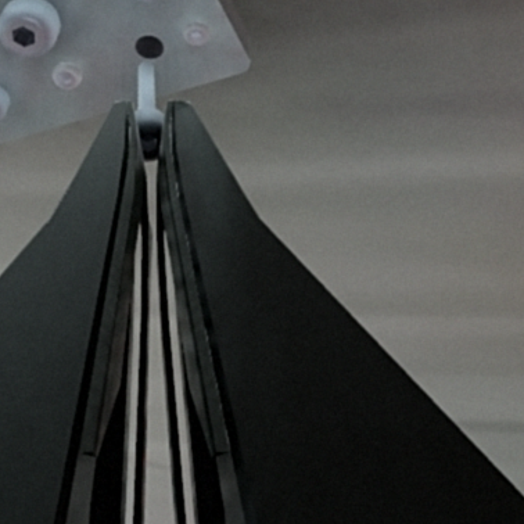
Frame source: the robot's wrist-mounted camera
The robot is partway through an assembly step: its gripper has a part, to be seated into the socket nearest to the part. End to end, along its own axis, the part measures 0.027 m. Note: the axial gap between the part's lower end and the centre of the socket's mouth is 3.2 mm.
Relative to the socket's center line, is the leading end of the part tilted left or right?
left
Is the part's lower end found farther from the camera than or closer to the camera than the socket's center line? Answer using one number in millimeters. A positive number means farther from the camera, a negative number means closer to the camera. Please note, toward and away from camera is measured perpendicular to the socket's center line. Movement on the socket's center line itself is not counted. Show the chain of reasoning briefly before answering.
Leading end at (145, 67), socket at (149, 47)
Gap along the axis ≈ 3.2 mm
Pushed straight in, it lands at (147, 57)
Its miss has a component of 10.1 px farther from the camera
Scale that way ≈ 3.68 px/mm
Offset = 10.1 / 3.68 = 2.7 mm
Answer: 2.7
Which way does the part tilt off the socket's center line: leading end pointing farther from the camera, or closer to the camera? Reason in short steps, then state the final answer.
If it were straight, the part would be seen about 41° from end-on
It's seen about 27° from end-on
Its back end leans 41 - 27 = 14° closer to the camera, so its leading end points farther from the camera
Answer: farther
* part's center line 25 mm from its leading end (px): (147, 135)
